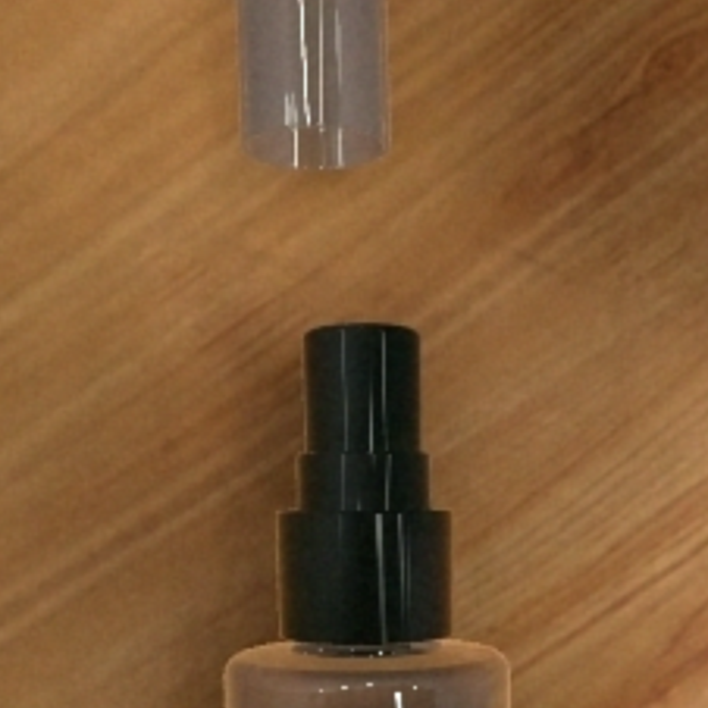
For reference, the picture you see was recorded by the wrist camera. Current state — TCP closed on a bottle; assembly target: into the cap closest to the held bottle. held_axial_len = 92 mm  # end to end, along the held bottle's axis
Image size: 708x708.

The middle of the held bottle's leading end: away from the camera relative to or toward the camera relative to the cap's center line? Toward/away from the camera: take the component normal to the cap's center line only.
toward
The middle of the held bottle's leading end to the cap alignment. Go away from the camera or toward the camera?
away
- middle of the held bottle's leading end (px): (361, 331)
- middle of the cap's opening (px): (316, 149)
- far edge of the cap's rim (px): (318, 168)
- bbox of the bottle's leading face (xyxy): [301, 321, 421, 340]
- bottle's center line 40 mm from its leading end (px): (367, 653)
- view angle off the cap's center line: 74°
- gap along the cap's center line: 24.2 mm
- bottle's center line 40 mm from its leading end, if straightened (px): (370, 652)
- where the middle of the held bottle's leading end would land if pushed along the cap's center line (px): (355, 117)
